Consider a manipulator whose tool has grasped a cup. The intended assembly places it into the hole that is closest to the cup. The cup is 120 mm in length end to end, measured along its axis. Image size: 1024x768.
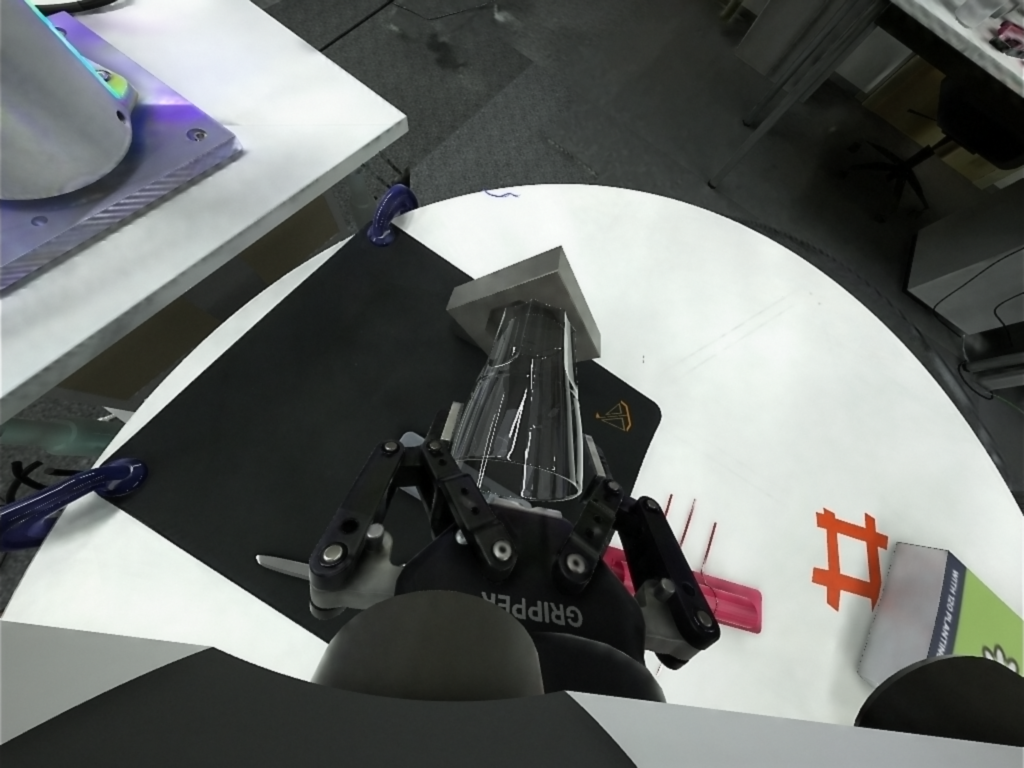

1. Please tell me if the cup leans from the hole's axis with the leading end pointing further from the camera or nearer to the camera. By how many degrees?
further, 0.4°
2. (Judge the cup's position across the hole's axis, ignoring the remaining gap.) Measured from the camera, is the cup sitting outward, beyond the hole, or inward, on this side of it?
Inward
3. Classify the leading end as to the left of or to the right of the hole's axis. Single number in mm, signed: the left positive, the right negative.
-10
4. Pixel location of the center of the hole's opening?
[523, 331]
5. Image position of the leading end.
[536, 328]
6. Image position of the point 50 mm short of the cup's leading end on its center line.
[527, 381]
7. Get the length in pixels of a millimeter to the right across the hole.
1.2
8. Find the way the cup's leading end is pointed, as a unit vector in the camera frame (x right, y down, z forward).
[0.17, -0.83, 0.53]
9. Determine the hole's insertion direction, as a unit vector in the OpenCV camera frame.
[0.16, -0.84, 0.53]
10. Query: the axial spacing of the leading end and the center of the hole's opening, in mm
6 mm
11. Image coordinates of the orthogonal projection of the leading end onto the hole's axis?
[522, 336]
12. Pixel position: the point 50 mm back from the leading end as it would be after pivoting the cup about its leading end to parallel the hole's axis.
[527, 381]
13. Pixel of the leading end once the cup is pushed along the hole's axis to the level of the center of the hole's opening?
[537, 322]
